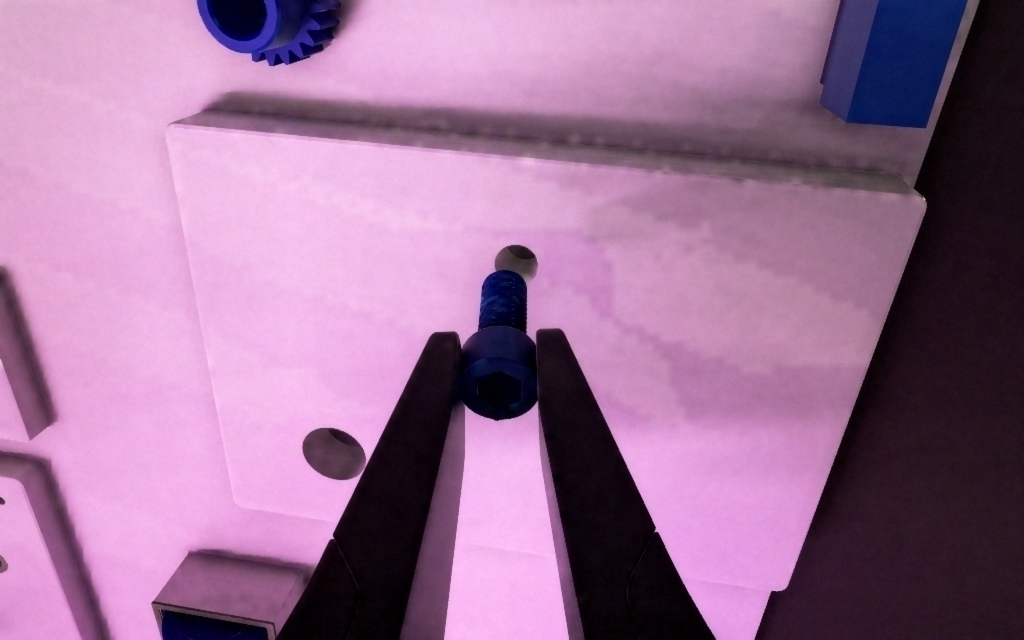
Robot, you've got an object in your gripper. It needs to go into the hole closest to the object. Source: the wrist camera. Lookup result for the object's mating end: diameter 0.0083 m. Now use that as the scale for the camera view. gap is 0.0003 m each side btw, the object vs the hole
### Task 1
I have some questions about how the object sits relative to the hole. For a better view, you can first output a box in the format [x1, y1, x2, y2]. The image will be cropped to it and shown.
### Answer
[350, 180, 600, 430]
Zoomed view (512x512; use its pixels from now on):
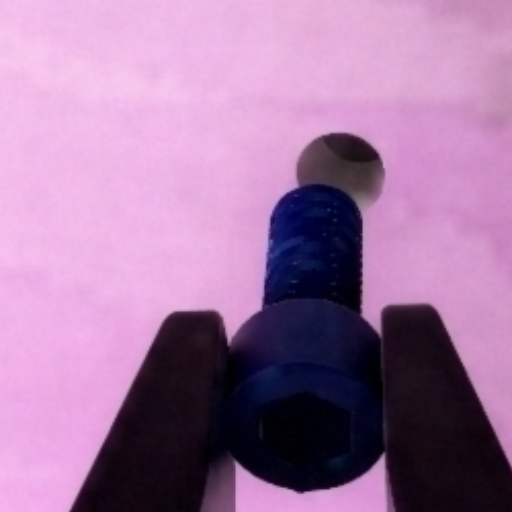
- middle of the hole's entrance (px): (340, 175)
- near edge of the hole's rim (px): (355, 136)
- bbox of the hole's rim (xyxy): [297, 134, 384, 214]
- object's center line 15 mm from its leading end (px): (309, 319)
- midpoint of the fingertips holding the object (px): (292, 339)
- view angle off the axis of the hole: 25°
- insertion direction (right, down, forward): [0.15, -0.47, 0.87]
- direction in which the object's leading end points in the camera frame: [0.03, -0.58, 0.81]
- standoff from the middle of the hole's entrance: 16.9 mm
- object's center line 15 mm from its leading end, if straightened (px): (287, 298)
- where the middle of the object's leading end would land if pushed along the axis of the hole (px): (342, 148)
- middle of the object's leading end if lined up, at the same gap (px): (314, 248)

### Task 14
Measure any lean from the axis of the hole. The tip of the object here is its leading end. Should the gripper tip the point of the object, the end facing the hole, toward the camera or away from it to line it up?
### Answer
Away from it

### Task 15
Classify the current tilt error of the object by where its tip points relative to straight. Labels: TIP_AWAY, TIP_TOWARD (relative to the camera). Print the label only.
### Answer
TIP_TOWARD

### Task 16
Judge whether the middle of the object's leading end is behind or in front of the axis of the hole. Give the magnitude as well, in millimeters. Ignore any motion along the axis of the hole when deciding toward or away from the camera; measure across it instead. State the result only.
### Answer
2.8 mm in front

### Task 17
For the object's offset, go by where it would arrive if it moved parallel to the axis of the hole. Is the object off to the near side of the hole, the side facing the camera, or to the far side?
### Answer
near

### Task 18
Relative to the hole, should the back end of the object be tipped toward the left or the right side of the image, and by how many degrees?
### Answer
Toward the left side, 9 degrees
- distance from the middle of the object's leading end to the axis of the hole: 2.9 mm
